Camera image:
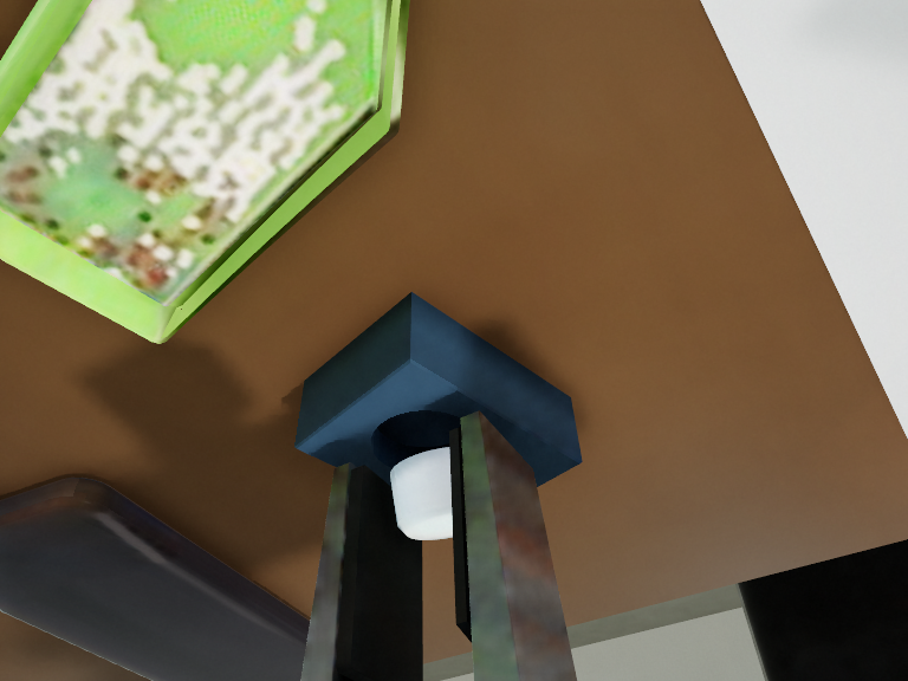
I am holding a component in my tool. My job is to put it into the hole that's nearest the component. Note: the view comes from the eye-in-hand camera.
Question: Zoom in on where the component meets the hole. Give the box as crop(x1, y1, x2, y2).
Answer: crop(290, 360, 520, 590)
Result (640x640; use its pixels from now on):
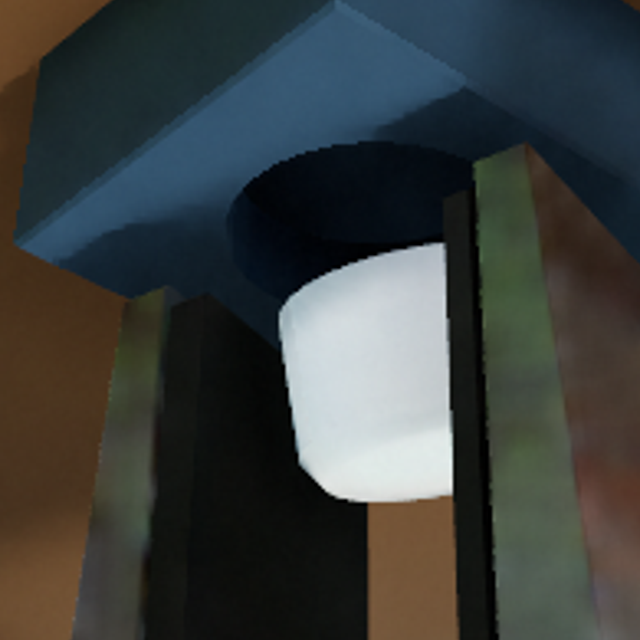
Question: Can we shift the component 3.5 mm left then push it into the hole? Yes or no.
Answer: No. Tilt the component's rear end 9 degrees left and 14 degrees to the near side, pivoting on its leading end. Then make that move, and guide it straight in.
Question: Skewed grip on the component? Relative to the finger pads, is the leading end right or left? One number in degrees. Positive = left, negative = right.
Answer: 0
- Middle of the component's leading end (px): [420, 297]
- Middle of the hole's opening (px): [374, 235]
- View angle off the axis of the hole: 54 degrees
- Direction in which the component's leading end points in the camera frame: [-0.18, -0.86, 0.48]
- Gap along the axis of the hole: 6.2 mm
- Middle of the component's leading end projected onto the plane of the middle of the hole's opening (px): [418, 232]
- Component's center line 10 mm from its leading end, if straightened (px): [422, 411]
